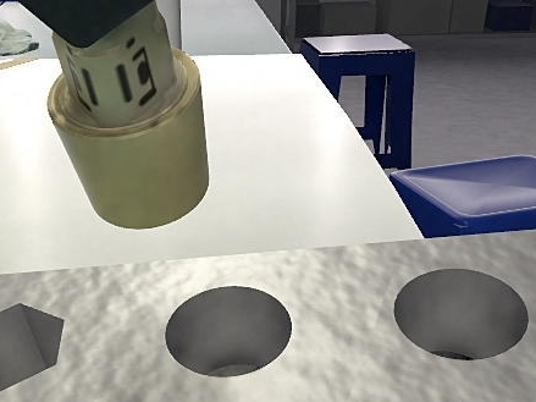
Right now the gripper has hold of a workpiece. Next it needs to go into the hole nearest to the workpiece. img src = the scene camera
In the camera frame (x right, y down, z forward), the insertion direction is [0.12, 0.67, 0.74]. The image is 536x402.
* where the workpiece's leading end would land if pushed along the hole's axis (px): (177, 324)
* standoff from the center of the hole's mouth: 32.9 mm
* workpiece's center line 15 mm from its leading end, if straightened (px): (132, 104)
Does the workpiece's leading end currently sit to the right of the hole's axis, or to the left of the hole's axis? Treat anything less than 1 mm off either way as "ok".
left
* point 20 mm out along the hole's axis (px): (217, 250)
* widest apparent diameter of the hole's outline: 127 px
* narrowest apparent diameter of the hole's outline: 90 px
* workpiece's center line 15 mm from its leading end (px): (129, 112)
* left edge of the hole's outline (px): (165, 339)
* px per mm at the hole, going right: 5.2
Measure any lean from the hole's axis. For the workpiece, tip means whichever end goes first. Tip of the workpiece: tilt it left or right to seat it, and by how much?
Left by 3°
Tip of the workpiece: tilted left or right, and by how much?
Right by 3°
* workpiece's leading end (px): (149, 186)
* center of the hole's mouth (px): (227, 329)
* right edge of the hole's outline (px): (290, 318)
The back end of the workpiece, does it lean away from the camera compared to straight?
No
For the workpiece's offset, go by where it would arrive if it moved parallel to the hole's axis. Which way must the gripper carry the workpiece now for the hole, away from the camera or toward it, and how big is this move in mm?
Toward the camera, 3.4 mm.
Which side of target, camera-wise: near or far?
Far.
